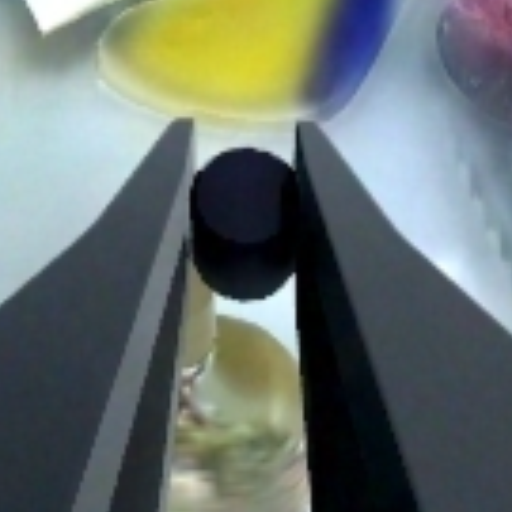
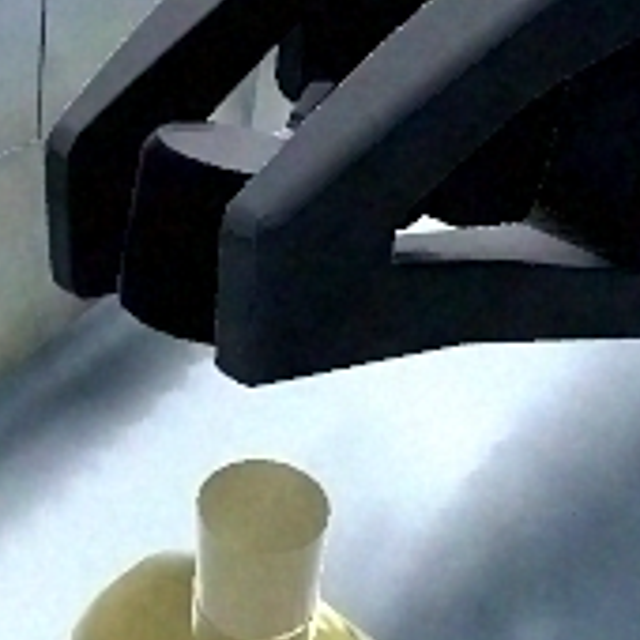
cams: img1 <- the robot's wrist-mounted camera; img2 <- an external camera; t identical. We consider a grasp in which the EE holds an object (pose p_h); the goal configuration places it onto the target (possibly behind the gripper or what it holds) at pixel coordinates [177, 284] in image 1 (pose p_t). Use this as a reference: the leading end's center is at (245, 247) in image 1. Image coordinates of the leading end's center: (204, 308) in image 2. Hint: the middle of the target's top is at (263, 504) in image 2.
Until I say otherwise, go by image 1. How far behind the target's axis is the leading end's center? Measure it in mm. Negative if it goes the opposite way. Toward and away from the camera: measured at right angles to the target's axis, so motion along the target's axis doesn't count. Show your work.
Image 1: leading end at (245, 247), target at (177, 284)
Image 2: leading end at (204, 308), target at (263, 504)
Let g be the gap along the axis, d the offset away from image 1's camera, and s the offset to the right in image 1
s ≈ 9.9 mm
In image 1 it looks 3.8 mm out along the axis: 0.58 g + 0.81 d - 0.05 s = 3.8
In image 2 it looks 15.4 mm out along the axis: 0.71 g - 0.62 d + 0.33 s = 15.4
Solving: g = 13.4 mm, d = -4.3 mm
Final answer: -4.3
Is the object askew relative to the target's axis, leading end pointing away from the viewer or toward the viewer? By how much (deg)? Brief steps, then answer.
Leading end at (245, 247)
10 mm back along its center line: (246, 209)
If it were straight, that would be at (246, 196)
The difference has a component of 11.5 px toward the viewer
At about 6.26 px/mm, that's 11.5 / 6.26 = 1.8 mm
Its tail end leans asin(1.8 / 10) = 10° that way, so its leading end points away from the viewer
Final answer: Away, 10°
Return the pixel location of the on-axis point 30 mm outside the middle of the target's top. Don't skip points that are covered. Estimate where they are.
(173, 138)
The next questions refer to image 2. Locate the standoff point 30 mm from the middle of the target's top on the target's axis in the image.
(303, 181)
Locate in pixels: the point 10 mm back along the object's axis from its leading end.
(228, 194)
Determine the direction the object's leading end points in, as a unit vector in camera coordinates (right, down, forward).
[-0.33, 0.86, 0.39]
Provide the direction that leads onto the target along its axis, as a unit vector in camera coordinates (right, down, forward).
[-0.27, 0.79, 0.55]
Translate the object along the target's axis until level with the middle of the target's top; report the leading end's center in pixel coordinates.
(197, 432)
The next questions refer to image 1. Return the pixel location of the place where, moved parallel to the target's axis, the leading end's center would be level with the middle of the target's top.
(243, 309)
